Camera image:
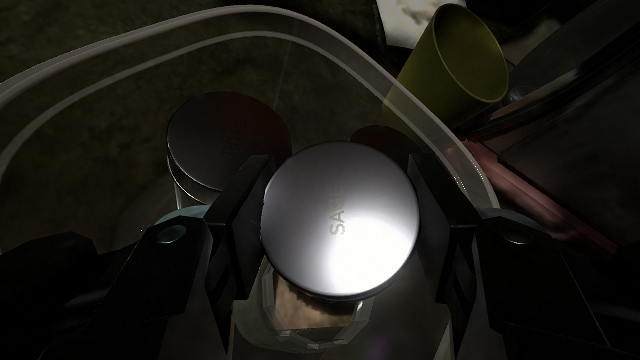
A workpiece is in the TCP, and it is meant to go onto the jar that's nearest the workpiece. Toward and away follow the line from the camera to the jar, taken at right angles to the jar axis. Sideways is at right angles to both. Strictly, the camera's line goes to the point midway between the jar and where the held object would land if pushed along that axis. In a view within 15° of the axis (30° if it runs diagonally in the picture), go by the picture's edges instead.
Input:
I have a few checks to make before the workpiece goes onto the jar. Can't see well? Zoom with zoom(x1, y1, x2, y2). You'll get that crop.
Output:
zoom(180, 80, 460, 360)
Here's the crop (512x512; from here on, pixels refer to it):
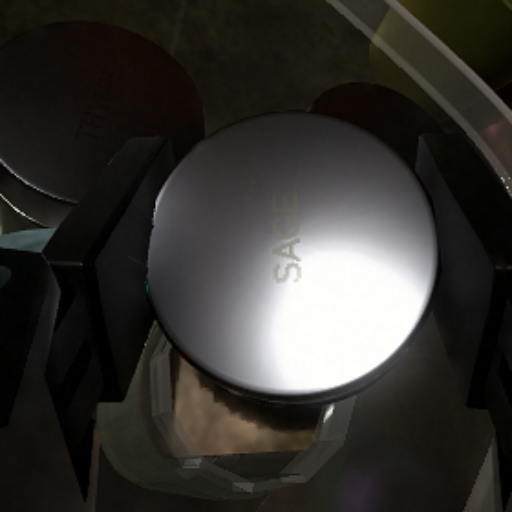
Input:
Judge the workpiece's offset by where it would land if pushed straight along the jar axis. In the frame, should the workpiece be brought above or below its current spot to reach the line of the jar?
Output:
Below
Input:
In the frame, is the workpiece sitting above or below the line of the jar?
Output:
Above
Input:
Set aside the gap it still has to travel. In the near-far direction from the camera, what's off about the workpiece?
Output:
It's too far from the camera.
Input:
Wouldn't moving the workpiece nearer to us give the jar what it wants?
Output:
Yes
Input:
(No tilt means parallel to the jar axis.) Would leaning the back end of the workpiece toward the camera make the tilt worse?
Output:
Yes
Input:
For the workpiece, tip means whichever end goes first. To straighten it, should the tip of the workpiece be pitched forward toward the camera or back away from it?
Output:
The tip should be pitched forward toward the camera.
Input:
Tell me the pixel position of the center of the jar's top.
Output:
(263, 370)
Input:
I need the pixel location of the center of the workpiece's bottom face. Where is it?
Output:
(292, 263)
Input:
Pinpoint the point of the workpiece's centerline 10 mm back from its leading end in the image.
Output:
(288, 246)
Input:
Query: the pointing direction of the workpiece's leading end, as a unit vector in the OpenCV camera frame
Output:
[0.13, 0.40, 0.91]
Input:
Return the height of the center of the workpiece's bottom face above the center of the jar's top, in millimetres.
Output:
15.5
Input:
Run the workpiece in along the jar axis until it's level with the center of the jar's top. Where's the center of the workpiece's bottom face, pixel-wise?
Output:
(259, 289)
